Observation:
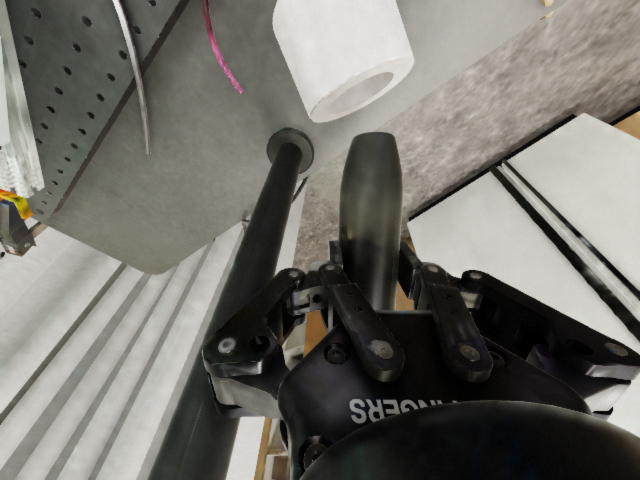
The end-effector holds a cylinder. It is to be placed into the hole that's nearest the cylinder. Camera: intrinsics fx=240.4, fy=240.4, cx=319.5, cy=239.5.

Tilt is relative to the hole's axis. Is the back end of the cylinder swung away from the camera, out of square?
No
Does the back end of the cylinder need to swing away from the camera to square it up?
Yes
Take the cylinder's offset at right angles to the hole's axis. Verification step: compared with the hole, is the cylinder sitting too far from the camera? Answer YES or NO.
NO
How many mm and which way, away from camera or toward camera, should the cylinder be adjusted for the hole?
3.9 mm away from the camera.
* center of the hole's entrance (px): [359, 95]
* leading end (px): [373, 136]
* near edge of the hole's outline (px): [355, 84]
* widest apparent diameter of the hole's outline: 76 px
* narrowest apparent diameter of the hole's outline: 20 px
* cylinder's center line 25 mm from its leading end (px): [371, 178]
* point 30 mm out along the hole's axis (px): [377, 143]
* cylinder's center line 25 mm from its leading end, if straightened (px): [387, 175]
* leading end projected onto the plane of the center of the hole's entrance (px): [357, 94]
